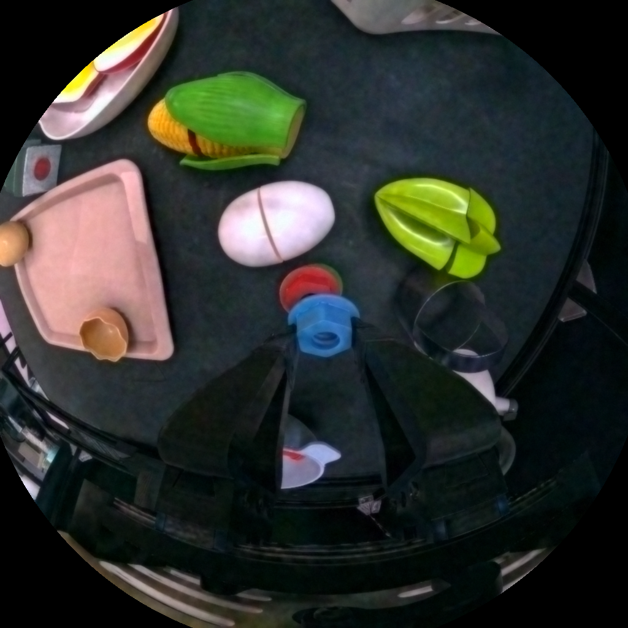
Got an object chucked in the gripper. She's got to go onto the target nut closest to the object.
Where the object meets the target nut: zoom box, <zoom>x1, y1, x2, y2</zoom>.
<zoom>270, 280, 390, 400</zoom>
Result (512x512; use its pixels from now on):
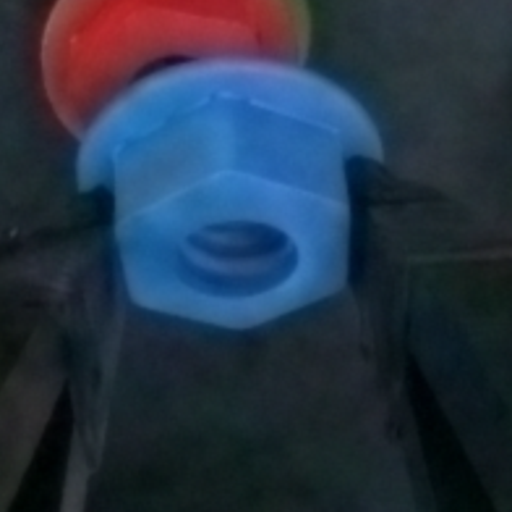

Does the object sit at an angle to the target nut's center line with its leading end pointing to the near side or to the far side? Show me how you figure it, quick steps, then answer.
Leading end at (229, 168)
10 mm back along its center line: (234, 237)
If it were straight, that would be at (239, 219)
The difference has a component of 18.7 px to the far side
At about 7.67 px/mm, that's 18.7 / 7.67 = 2.4 mm
Its tail end leans asin(2.4 / 10) = 14° that way, so its leading end points to the near side
=> near side

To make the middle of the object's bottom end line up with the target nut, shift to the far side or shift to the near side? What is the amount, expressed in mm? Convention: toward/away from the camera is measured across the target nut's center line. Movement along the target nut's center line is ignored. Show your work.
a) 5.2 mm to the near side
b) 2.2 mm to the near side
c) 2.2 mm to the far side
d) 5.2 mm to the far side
Leading end at (229, 168), target nut at (177, 104)
Gap along the axis ≈ 12.4 mm
Pushed straight on, it lands at (219, 114)
Its miss has a component of 15.7 px to the far side
Scale that way ≈ 7.12 px/mm
Offset = 15.7 / 7.12 = 2.2 mm
=> b

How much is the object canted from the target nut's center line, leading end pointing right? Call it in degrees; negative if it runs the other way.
5
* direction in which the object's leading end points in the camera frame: [-0.02, -0.72, 0.70]
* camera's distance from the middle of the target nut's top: 12.1 cm
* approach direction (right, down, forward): [-0.07, -0.51, 0.85]
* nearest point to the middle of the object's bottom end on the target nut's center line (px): (183, 158)
